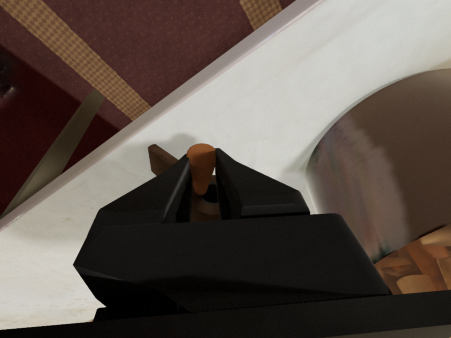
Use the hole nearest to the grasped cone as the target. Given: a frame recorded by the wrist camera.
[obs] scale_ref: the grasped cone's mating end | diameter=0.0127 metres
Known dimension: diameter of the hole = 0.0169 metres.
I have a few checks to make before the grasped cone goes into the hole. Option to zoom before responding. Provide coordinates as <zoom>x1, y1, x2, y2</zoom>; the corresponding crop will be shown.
<zoom>150, 100, 250, 200</zoom>
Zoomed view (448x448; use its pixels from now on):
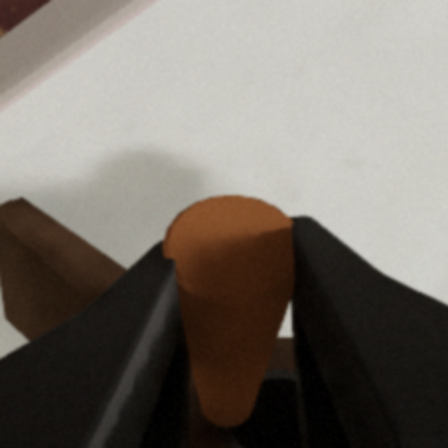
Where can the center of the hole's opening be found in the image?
[283, 418]
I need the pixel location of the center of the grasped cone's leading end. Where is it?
[226, 409]
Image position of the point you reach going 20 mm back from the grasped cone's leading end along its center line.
[230, 336]
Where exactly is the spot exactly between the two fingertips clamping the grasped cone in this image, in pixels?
[237, 268]
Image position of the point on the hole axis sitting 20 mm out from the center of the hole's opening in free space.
[293, 325]
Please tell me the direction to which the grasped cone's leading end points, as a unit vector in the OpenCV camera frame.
[-0.11, 0.58, 0.81]
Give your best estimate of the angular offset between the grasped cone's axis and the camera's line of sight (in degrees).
30 degrees
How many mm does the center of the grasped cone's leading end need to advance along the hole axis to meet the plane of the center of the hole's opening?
1 mm
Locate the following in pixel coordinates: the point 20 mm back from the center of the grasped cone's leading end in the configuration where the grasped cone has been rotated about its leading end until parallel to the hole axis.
[232, 314]
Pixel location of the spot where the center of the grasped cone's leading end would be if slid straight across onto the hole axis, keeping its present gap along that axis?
[283, 412]
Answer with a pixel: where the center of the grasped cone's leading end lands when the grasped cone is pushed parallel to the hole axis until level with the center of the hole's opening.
[226, 414]
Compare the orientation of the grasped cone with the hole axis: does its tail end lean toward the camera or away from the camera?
toward
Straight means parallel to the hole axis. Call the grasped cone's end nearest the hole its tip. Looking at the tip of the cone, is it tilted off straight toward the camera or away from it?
Away
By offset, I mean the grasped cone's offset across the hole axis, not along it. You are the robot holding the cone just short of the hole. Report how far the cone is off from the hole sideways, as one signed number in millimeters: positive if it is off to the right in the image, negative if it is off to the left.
-9 mm
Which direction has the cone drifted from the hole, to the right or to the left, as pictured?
It has drifted to the left.
